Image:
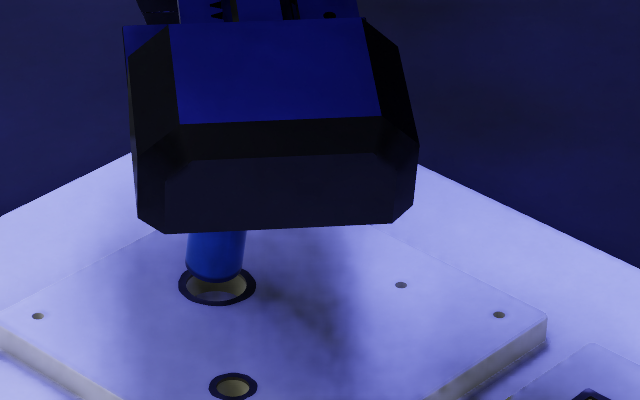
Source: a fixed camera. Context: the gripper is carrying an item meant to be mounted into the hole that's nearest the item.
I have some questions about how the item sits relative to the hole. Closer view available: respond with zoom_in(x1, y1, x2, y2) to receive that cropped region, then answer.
zoom_in(100, 200, 270, 370)
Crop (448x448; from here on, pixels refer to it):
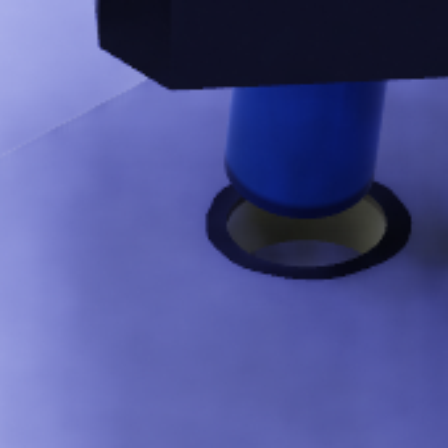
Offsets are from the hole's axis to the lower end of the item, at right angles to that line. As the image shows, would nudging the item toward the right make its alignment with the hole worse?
No
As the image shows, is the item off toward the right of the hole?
No
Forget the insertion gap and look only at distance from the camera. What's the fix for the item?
Move it away from the camera.
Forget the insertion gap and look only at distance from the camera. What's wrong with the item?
Too close to the camera.
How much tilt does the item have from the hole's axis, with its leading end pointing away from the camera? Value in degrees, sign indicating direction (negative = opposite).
12
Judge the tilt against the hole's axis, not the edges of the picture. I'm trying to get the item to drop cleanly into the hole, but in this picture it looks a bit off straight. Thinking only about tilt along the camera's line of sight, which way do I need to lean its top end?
Away from the camera
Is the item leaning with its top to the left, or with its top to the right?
Top to the right
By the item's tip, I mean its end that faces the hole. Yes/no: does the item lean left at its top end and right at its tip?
no
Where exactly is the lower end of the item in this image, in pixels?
(299, 167)
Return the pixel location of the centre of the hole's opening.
(306, 222)
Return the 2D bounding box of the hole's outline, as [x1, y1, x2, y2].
[226, 178, 386, 266]
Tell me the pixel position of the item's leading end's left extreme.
(223, 163)
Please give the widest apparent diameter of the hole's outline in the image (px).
160 px
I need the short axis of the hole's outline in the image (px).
88 px
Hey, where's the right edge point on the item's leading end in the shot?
(374, 172)
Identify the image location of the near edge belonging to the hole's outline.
(306, 267)
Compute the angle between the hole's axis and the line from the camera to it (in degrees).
57°
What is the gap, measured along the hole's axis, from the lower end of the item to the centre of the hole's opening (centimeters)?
1.0 cm
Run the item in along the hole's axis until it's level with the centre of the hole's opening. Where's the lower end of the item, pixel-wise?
(298, 246)
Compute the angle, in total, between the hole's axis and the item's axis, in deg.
13°
